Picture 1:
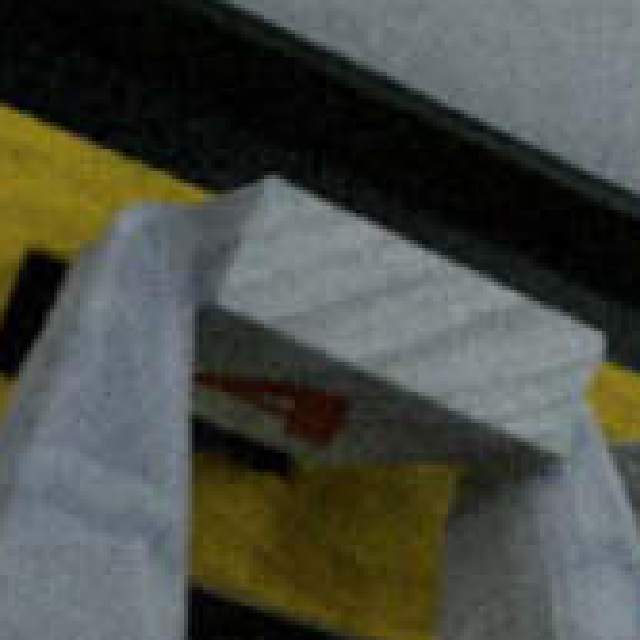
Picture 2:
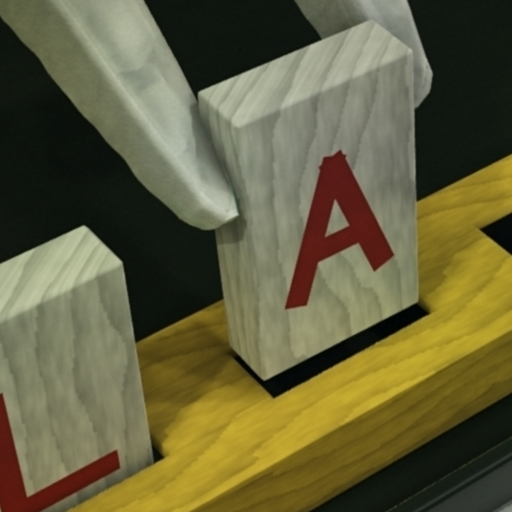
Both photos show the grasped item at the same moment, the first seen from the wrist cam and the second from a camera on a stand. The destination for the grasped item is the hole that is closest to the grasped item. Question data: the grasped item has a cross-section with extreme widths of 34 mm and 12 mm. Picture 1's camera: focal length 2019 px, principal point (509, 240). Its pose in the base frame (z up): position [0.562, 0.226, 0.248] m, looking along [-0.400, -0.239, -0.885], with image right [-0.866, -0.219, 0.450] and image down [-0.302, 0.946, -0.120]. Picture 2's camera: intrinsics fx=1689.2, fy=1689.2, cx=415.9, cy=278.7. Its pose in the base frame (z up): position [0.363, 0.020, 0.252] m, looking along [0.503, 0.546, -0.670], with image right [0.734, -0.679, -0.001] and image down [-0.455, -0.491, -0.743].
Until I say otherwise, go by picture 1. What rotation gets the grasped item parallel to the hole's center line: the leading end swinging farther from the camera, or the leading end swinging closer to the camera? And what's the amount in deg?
0°

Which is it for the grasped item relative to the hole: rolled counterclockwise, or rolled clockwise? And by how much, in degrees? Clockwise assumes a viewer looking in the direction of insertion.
2° clockwise

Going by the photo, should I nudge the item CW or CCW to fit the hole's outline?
Nudge it 2° CCW.

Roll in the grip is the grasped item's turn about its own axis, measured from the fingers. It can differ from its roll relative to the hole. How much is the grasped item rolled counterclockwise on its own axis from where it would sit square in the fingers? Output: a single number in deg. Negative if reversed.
0

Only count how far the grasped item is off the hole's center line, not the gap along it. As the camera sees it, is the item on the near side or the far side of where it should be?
the far side

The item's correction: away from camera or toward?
Toward the camera.

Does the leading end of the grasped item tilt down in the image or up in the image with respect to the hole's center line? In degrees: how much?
1° up
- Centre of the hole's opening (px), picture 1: (163, 366)
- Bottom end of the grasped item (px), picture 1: (201, 358)
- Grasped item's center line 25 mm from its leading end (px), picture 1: (286, 344)
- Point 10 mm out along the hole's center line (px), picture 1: (192, 360)
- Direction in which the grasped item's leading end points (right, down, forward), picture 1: [-0.46, 0.11, 0.88]
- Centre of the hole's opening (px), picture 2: (332, 331)
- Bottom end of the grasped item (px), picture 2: (325, 324)
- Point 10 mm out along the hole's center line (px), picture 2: (330, 291)
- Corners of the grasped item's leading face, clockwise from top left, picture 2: (227, 346), (382, 268), (420, 303), (264, 384)
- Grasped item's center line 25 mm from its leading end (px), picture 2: (317, 218)
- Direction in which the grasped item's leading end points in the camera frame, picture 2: [0.02, 0.74, 0.67]
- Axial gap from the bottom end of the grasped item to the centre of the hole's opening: 4.3 mm
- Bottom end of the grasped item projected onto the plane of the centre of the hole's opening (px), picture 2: (326, 341)
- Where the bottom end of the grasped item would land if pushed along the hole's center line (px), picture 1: (188, 361)

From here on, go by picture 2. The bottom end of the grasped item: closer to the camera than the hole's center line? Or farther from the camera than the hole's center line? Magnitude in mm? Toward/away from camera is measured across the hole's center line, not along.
2.7 mm closer

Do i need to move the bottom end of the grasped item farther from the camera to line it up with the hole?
Yes

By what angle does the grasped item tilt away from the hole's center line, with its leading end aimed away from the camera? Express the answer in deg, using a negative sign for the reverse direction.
0
